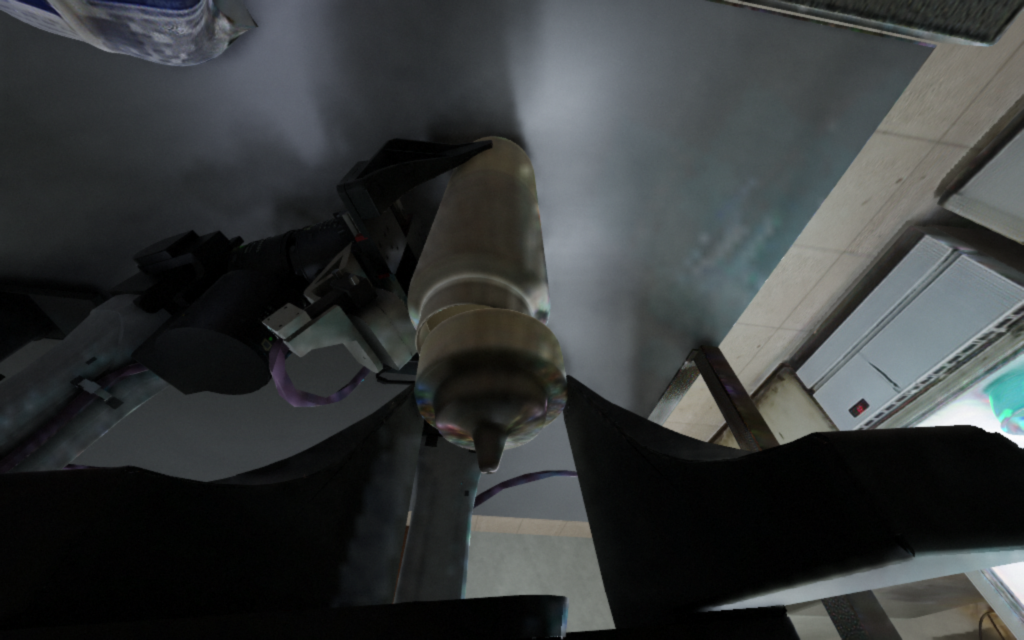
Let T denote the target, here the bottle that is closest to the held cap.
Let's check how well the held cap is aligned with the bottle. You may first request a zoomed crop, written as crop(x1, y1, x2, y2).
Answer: crop(320, 200, 620, 500)
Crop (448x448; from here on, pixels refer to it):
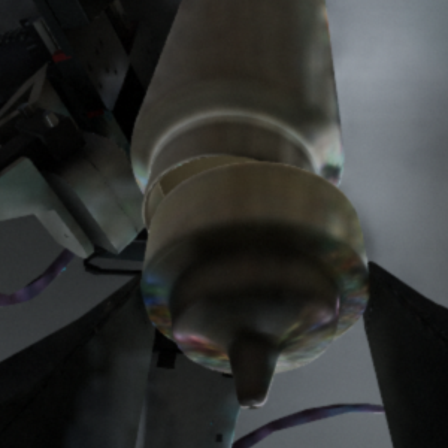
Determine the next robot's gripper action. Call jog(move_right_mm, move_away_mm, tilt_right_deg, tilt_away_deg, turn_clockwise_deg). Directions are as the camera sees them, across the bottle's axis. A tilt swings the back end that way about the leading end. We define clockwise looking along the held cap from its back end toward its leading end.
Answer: jog(-7.7, 2.8, -3, 0, 0)
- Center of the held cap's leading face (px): [256, 240]
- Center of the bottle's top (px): [231, 222]
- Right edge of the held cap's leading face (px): [358, 244]
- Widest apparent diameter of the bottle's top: 179 px
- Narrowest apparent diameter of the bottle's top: 125 px
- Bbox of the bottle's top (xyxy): [141, 152, 319, 279]
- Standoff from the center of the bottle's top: 9.0 mm
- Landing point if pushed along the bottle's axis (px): [257, 218]
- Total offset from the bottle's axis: 8.2 mm
